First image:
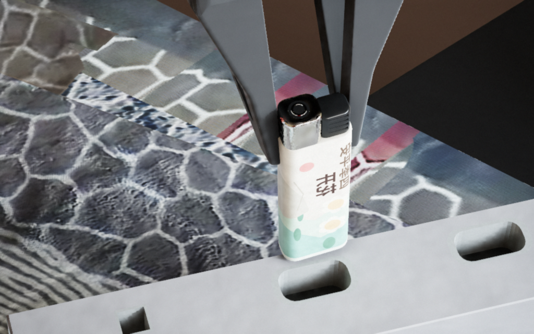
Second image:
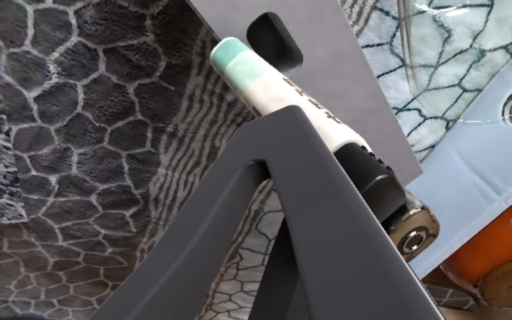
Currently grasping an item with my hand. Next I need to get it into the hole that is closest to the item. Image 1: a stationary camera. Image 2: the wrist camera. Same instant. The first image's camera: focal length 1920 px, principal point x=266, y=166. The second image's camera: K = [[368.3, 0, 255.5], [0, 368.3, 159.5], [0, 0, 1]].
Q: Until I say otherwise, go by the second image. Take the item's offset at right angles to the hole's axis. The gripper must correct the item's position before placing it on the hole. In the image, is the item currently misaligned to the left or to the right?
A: To the left

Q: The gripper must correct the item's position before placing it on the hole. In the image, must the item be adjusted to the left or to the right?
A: To the right

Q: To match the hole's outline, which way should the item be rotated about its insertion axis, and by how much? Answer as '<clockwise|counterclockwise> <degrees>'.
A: clockwise 2.9

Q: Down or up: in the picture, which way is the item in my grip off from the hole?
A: down

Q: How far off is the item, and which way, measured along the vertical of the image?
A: 5 mm toward the bottom

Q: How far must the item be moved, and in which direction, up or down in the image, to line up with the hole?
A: 5 mm up

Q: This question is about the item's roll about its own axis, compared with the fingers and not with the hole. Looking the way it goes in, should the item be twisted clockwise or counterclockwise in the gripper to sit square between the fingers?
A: It should be twisted clockwise in the gripper.

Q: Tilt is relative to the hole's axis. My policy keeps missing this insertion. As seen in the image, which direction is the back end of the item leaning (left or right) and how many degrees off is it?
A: Right, 3.7 degrees

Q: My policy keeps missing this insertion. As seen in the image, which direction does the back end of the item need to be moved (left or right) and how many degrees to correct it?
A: Left, 3.7 degrees

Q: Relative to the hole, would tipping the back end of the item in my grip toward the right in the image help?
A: No
